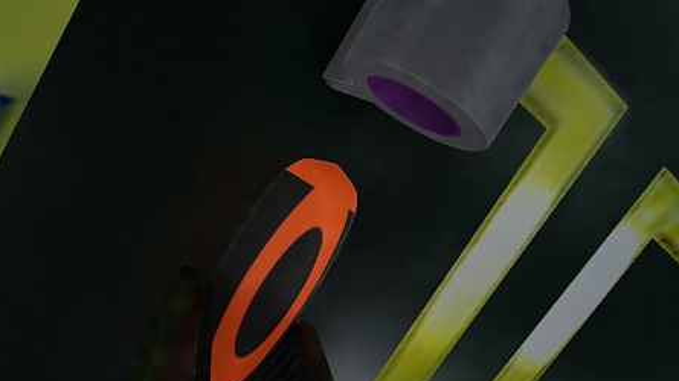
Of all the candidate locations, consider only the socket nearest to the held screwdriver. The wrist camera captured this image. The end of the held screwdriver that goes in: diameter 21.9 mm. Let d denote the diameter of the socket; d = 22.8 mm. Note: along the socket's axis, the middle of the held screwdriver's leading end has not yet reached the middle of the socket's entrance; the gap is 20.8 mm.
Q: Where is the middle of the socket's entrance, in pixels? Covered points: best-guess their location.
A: (413, 107)

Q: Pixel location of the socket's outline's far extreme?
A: (405, 117)

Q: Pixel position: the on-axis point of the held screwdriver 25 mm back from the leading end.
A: (278, 258)

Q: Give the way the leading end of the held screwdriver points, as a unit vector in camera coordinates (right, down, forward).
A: [0.52, -0.83, -0.17]

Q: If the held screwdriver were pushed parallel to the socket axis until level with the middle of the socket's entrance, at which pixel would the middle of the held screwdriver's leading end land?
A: (389, 78)

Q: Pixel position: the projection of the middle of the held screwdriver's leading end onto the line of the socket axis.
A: (364, 184)

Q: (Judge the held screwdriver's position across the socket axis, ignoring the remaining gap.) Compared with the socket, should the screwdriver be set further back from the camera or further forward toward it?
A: Further back

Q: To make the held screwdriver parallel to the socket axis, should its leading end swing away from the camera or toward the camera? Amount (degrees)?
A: 0 degrees

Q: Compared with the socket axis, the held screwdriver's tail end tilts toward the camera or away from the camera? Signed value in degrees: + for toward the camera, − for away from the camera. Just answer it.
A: 0
